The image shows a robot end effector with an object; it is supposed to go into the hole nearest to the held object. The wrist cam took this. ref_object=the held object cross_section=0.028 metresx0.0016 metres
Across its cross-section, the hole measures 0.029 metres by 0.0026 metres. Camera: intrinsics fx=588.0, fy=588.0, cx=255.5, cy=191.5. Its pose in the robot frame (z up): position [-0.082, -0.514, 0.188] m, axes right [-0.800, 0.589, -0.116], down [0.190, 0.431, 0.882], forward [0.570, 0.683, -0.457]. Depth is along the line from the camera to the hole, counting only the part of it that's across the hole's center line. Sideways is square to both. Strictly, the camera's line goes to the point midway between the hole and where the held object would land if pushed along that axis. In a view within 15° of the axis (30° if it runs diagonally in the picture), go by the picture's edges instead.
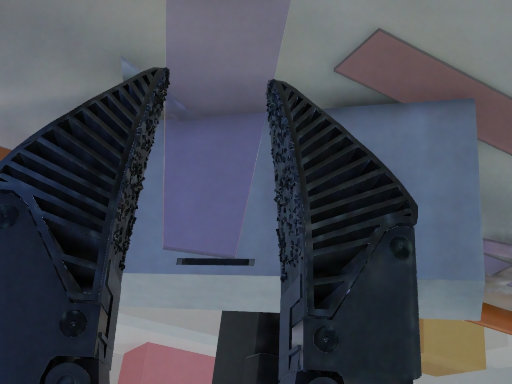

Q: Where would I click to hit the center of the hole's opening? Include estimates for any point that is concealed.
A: [214, 261]
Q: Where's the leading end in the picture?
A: [199, 252]
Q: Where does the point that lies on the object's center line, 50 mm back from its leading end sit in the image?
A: [208, 175]
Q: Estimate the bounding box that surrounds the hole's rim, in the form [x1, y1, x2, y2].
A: [181, 258, 249, 265]
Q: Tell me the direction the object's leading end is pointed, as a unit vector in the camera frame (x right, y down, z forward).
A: [-0.13, 0.58, 0.81]
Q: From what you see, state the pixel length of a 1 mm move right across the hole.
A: 2.5
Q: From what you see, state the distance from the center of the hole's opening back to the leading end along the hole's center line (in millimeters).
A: 11.4 mm
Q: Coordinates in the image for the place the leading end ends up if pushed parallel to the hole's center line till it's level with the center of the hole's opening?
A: [209, 263]
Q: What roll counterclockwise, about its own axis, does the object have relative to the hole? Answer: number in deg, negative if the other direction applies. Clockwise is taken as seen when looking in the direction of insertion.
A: 3
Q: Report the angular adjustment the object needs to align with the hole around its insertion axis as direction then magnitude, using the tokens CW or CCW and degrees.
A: CW 3
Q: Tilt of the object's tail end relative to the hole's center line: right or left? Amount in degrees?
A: Right, 22°
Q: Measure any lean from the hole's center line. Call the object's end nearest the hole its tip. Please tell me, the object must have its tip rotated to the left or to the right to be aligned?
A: To the right.
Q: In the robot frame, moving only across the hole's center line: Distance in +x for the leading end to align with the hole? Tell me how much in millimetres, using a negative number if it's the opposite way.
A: -2.0
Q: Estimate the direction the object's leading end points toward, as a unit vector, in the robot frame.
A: [0.68, 0.72, 0.15]
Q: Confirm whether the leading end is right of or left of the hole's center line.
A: Left
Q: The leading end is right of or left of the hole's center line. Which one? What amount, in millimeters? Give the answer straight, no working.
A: Left, 2.0 mm
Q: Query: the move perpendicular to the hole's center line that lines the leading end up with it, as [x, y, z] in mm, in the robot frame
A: [-2.0, 0.7, -0.8]
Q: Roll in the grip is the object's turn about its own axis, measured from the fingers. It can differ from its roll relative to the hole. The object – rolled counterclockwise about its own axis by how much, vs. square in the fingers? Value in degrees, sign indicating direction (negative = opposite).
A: -4
